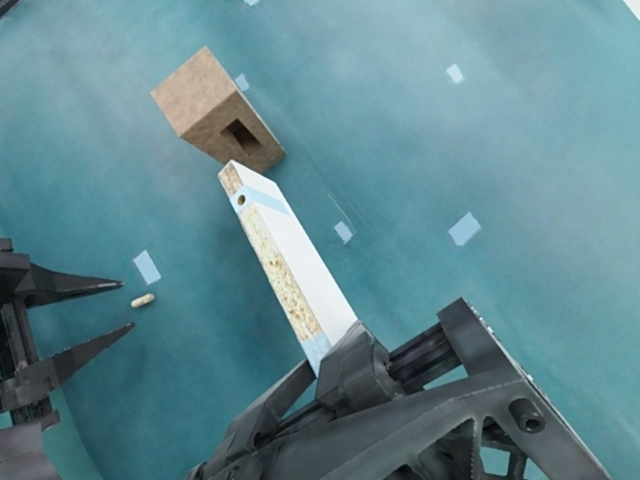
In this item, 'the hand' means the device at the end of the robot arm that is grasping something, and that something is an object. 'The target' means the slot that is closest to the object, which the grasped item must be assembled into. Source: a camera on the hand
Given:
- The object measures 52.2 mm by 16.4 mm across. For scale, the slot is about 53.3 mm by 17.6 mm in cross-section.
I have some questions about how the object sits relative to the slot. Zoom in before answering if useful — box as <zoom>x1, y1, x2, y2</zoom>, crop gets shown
<zoom>90, 110, 410, 430</zoom>
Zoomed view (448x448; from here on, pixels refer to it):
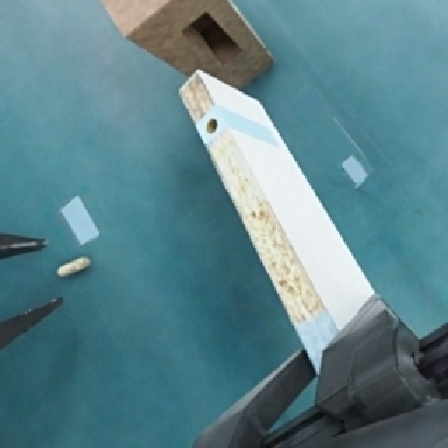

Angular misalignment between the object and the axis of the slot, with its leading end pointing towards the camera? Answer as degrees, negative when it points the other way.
-16

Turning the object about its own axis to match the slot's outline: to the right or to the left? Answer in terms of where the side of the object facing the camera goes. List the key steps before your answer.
Across its leading end, its midline runs from (213, 106) to (231, 87)
Matched to the slot, that would run from (211, 105) to (233, 89)
So it's rolled about 12° to the left
Final answer: right

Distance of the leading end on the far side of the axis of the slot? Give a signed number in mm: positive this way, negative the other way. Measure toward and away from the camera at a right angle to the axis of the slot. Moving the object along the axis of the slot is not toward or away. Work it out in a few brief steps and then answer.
Leading end at (222, 97), slot at (215, 42)
Gap along the axis ≈ 28.4 mm
Pushed straight in, it lands at (197, 60)
Its miss has a component of 5.6 px further from the camera
Scale that way ≈ 0.96 px/mm
Offset = 5.6 / 0.96 = 5.8 mm
Final answer: +5.8

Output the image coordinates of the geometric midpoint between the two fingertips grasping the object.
(357, 310)

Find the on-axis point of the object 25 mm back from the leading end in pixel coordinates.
(239, 127)

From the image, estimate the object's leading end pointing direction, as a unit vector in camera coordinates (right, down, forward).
[-0.49, -0.78, 0.40]

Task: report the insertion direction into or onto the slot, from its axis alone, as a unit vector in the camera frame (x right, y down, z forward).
[-0.57, -0.81, 0.13]

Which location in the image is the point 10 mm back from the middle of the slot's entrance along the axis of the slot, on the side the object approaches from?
(224, 55)

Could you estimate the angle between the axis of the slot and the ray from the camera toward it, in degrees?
58

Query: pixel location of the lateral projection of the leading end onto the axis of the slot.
(241, 79)

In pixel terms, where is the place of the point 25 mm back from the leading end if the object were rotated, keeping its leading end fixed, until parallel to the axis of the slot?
(245, 130)
